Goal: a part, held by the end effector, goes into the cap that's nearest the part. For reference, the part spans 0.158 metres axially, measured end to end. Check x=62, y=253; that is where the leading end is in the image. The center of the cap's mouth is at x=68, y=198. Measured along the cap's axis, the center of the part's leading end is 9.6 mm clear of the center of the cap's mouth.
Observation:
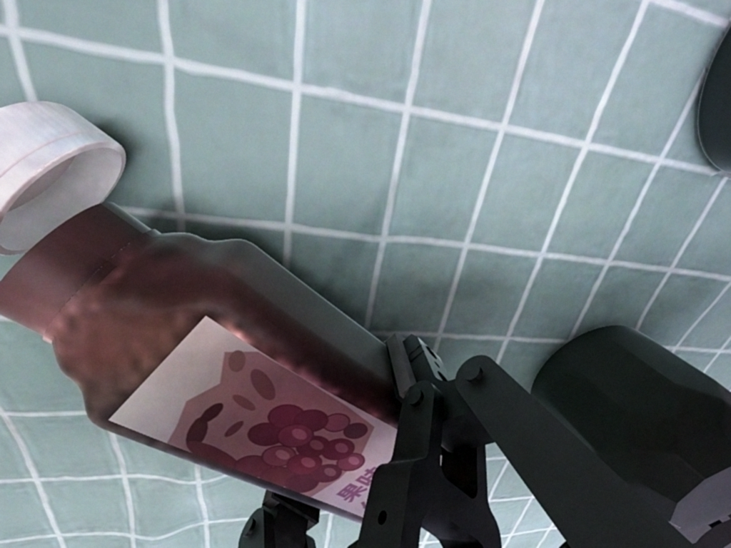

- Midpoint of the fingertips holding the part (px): x=353, y=394
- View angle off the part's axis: 76.3 degrees
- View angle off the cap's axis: 71.0 degrees
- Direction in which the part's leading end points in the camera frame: [-0.69, -0.60, -0.41]
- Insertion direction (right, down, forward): [-0.70, -0.60, -0.39]
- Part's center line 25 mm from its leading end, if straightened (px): x=155, y=306
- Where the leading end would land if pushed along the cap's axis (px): x=19, y=229
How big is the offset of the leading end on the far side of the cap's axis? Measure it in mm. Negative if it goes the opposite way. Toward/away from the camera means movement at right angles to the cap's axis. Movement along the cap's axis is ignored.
-4.6
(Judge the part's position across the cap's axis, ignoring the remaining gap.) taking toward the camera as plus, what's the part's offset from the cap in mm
+4.6 mm
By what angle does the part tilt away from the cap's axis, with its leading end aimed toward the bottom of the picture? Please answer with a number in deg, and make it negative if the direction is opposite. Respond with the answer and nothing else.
-0.3
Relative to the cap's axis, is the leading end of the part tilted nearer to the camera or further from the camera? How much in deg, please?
1.3 degrees nearer
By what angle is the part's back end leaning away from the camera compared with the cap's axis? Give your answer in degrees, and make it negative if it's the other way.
1.3
